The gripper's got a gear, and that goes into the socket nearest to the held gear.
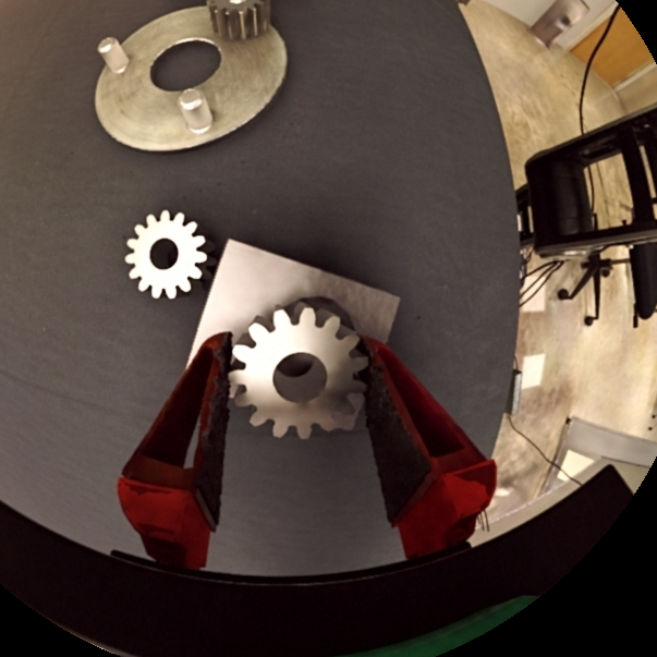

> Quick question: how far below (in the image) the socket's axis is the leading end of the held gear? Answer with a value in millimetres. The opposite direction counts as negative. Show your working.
Leading end at (293,357), socket at (315,347)
Gap along the axis ≈ 12.8 mm
Pushed straight in, it lands at (291,350)
Its miss has a component of 2.6 px toward the bottom of the picture
Scale that way ≈ 2.31 px/mm
Offset = 2.6 / 2.31 = 1.1 mm
Answer: 1.1
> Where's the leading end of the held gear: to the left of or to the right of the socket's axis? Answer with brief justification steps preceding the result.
Leading end at (293,357), socket at (315,347)
Gap along the axis ≈ 12.8 mm
Pushed straight in, it lands at (291,350)
Its miss has a component of 23.5 px left
Scale that way ≈ 2.39 px/mm
Offset = 23.5 / 2.39 = 9.8 mm
Answer: Left
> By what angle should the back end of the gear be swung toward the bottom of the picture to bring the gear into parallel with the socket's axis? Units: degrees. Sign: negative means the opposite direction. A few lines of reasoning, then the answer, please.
Leading end at (293,357)
20 mm back along its center line: (298,372)
If it were straight, that would be at (298,373)
The difference has a component of 0.6 px toward the top of the picture
At about 3.04 px/mm, that's 0.6 / 3.04 = 0.2 mm
Its back end leans asin(0.2 / 20) = 1° that way, so its leading end points toward the bottom of the picture
Answer: 1
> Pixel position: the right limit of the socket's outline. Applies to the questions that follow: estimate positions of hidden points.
(365,345)
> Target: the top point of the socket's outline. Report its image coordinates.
(315,295)
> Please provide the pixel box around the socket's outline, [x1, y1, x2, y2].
[264, 296, 364, 394]
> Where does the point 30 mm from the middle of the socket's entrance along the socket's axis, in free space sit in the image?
(328,366)
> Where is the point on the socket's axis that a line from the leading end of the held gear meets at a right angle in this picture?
(320,354)
